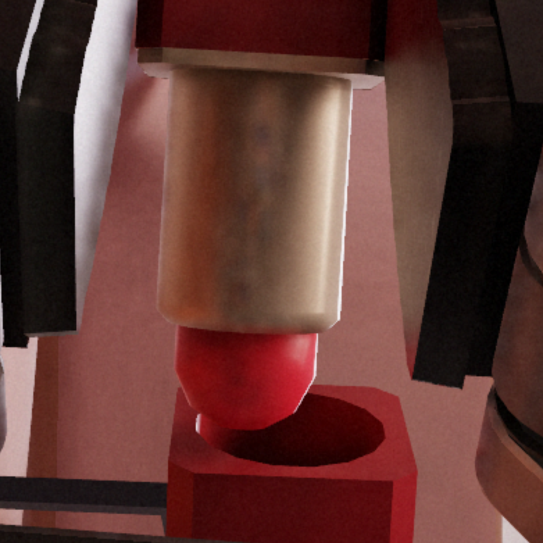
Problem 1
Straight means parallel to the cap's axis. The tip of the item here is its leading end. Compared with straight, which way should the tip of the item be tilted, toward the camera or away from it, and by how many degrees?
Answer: Away from the camera, 14°
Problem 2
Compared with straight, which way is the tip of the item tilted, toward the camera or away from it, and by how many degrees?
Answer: Toward the camera, 14°
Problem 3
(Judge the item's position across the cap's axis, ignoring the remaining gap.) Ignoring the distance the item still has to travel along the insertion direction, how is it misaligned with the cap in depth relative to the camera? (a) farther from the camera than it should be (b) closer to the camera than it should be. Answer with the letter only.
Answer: b
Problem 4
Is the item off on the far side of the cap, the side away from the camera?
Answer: No
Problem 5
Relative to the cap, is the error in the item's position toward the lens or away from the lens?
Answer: Toward the lens
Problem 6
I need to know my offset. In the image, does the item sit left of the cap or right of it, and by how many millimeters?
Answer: Left of it, 4.2 mm
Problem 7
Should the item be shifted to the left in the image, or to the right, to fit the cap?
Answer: It should be shifted to the right.
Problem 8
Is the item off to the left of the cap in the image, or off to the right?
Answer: It's off to the left.
